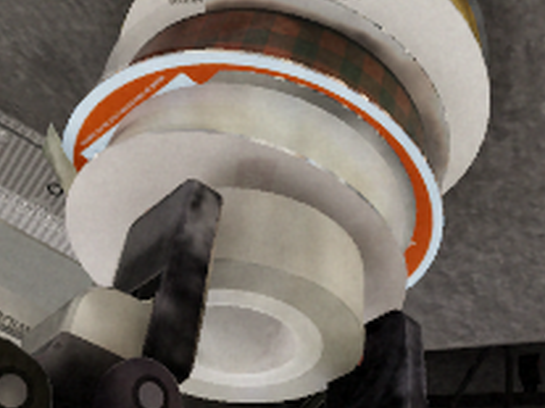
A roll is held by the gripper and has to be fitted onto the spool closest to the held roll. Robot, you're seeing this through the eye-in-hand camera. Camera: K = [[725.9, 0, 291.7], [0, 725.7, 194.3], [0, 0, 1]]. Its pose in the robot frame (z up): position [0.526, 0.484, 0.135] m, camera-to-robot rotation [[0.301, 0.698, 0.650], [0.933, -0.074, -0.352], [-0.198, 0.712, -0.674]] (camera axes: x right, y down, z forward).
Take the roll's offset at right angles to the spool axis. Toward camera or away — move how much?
9 mm away from the camera.

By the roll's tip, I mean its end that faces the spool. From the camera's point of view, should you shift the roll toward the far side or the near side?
The far side

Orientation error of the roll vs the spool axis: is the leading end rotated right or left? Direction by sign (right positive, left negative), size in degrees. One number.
-8

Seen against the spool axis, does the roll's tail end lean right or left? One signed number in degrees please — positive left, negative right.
-8

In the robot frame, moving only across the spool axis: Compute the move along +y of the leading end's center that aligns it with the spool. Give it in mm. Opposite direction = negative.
-7

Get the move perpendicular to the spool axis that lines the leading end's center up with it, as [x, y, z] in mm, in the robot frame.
[6.2, -7.0, 0.0]

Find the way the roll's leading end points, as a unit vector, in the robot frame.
[-0.05, -0.13, -0.99]

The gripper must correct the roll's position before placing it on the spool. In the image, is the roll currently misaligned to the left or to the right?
To the right

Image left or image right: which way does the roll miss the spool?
Image right

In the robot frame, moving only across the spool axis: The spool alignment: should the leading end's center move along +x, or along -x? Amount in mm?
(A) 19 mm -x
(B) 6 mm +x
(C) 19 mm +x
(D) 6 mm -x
B

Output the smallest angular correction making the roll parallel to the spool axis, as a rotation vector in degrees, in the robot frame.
[8, -3, 0]

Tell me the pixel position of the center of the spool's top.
(232, 264)

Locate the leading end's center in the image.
(243, 269)

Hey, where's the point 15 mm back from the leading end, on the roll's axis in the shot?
(235, 327)

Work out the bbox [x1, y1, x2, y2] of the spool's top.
[66, 132, 407, 359]

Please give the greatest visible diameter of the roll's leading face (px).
244 px

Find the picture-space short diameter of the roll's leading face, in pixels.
146 px

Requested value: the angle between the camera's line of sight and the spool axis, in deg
54°

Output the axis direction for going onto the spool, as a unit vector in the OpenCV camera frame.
[0.20, -0.71, 0.67]

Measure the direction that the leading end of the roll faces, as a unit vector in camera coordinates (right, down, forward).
[0.06, -0.73, 0.68]

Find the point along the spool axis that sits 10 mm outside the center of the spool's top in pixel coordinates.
(221, 298)

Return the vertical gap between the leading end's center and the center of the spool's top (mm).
7 mm

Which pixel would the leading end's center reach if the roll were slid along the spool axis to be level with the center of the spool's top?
(250, 246)
